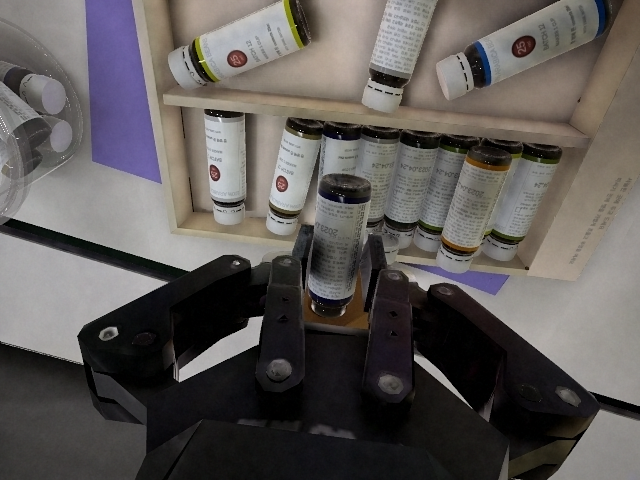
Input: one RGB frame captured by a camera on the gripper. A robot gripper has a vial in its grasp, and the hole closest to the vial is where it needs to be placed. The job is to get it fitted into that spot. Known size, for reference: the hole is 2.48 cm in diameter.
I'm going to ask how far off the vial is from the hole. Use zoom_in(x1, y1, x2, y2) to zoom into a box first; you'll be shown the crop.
zoom_in(160, 150, 450, 440)
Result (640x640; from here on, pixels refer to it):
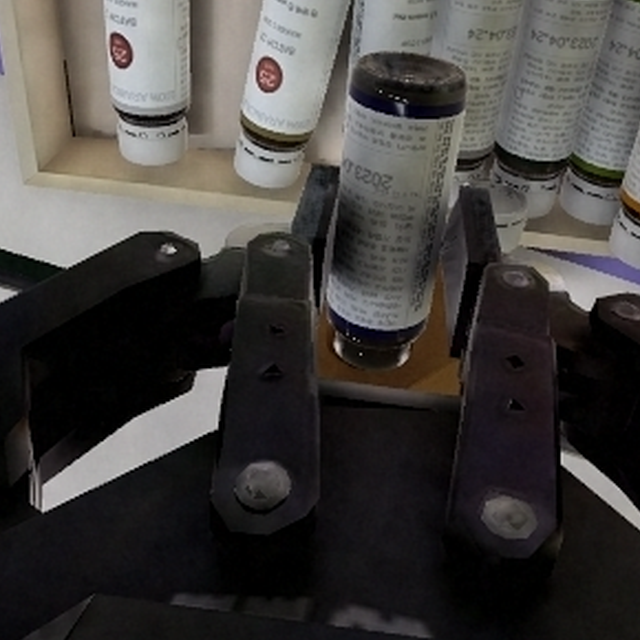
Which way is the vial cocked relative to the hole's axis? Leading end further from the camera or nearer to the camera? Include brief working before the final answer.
If it were straight, the vial would be seen about 48° from end-on
It's seen about 53° from end-on
Its rear end leans 53 - 48 = 5° further from the camera, so its leading end points nearer to the camera
Final answer: nearer
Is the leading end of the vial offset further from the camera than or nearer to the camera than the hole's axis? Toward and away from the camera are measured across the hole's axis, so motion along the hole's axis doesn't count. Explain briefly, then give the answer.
Leading end at (372, 346), hole at (368, 338)
Gap along the axis ≈ 18.5 mm
Pushed straight in, it lands at (364, 400)
Its miss has a component of 61.9 px nearer to the camera
Scale that way ≈ 2.66 px/mm
Offset = 61.9 / 2.66 = 23.3 mm
Final answer: nearer
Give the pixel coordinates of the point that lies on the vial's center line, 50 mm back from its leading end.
(398, 157)
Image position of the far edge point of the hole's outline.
(373, 310)
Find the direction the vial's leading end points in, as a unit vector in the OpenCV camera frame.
[-0.10, 0.89, 0.45]
